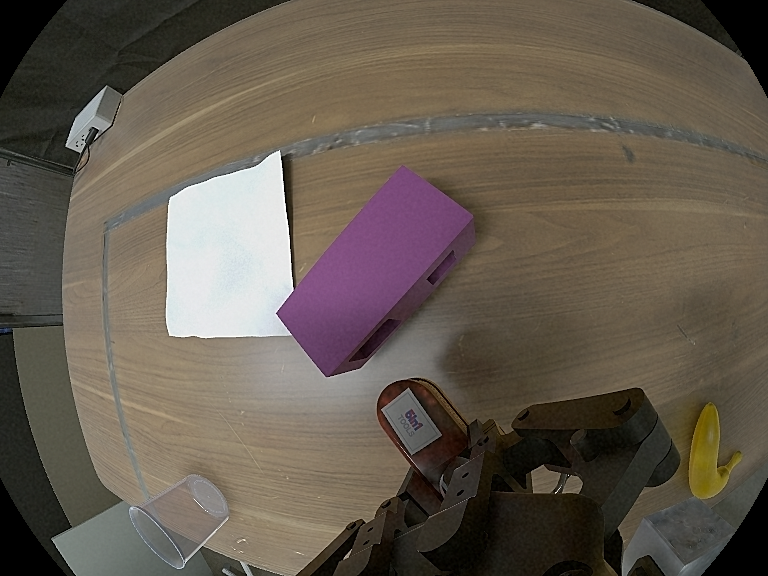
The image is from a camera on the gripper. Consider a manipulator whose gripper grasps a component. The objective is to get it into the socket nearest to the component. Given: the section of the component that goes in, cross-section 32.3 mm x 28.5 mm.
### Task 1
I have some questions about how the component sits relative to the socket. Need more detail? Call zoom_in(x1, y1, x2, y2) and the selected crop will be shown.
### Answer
zoom_in(220, 280, 510, 570)
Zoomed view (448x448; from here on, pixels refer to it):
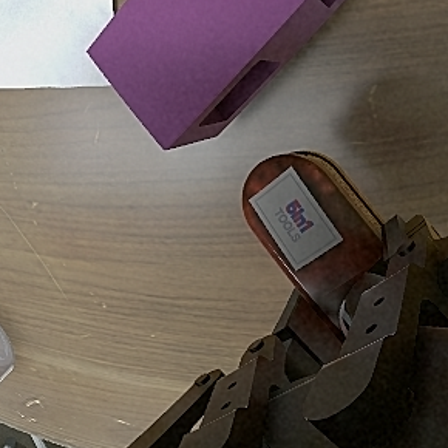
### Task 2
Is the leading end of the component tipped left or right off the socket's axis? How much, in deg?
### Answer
Right, 5°
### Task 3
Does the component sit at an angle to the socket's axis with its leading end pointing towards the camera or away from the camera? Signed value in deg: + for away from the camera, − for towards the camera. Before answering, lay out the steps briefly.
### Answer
If it were straight, the component would be seen about 85° from end-on
It's seen about 82° from end-on
Its rear end leans 85 - 82 = 3° towards the camera, so its leading end points away from the camera
Final answer: 3
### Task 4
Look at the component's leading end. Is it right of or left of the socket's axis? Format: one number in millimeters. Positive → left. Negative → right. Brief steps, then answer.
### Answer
Leading end at x=269, y=161, socket at x=241, y=93
Gap along the axis ≈ 27.3 mm
Pushed straight in, it lands at x=218, y=106
Its miss has a component of 25.9 px left
Scale that way ≈ 2.67 px/mm
Offset = 25.9 / 2.67 = 9.7 mm
Final answer: 9.7
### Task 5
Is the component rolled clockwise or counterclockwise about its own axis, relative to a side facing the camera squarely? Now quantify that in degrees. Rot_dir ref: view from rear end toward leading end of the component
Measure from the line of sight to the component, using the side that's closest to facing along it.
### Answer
Counterclockwise, 18°
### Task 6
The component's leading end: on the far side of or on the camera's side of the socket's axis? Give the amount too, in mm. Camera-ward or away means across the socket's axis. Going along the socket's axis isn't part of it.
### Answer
Unclear from this view: probably between 20.0 mm to the camera's side and 9.0 mm to the camera's side. I'd look again from closer, or from another side.
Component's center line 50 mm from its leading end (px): x=359, y=271
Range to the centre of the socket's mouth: 17.6 cm
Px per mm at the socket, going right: 2.6
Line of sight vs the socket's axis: 77°
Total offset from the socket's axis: 14.4 mm
